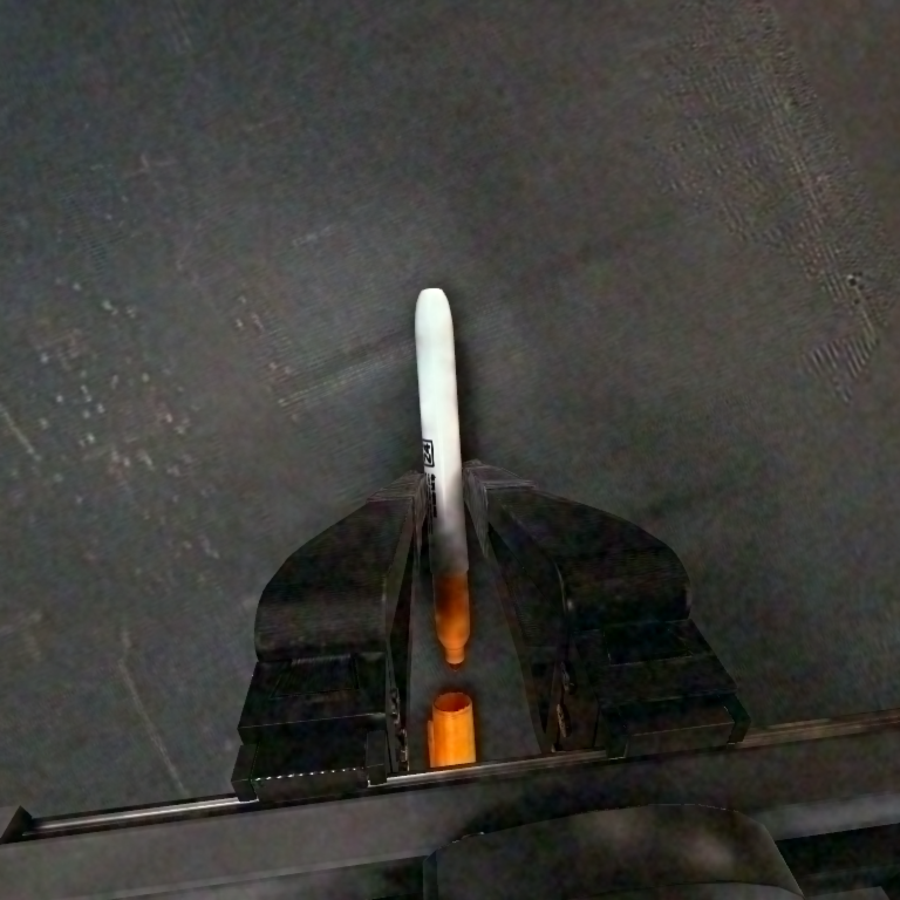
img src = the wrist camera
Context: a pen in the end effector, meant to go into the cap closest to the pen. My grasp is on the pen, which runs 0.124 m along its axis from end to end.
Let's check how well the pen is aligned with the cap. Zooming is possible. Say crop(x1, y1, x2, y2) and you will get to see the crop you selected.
crop(380, 580, 560, 760)
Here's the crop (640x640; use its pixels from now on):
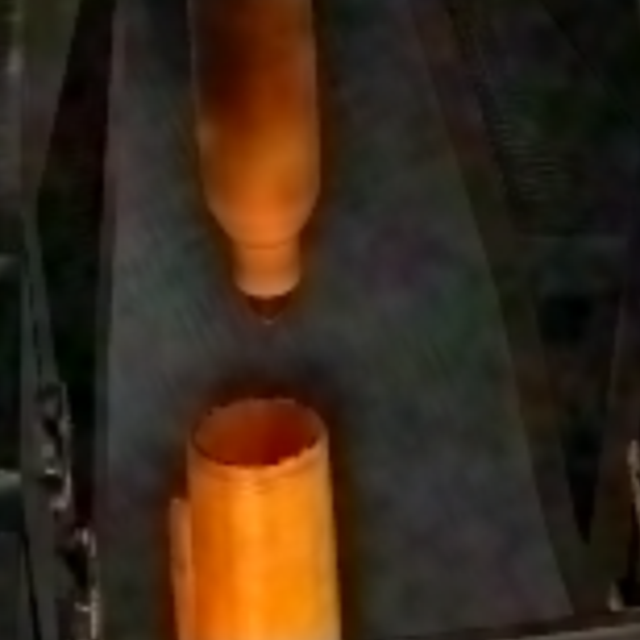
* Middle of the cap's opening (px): (256, 431)
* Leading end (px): (270, 320)
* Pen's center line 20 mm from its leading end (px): (258, 129)
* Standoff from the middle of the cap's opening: 9 mm
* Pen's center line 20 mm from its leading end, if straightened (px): (257, 111)
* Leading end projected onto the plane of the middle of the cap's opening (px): (276, 413)
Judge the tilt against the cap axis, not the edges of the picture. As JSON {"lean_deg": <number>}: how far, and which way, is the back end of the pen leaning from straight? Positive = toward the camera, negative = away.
{"lean_deg": 11}
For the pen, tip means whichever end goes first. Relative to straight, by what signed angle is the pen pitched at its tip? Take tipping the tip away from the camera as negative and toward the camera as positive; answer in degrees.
-11°
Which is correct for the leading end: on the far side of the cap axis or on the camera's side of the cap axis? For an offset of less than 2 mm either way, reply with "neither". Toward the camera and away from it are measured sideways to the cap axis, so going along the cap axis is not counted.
Far side
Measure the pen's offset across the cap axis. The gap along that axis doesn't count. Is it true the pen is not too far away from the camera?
No
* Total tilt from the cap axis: 11 degrees
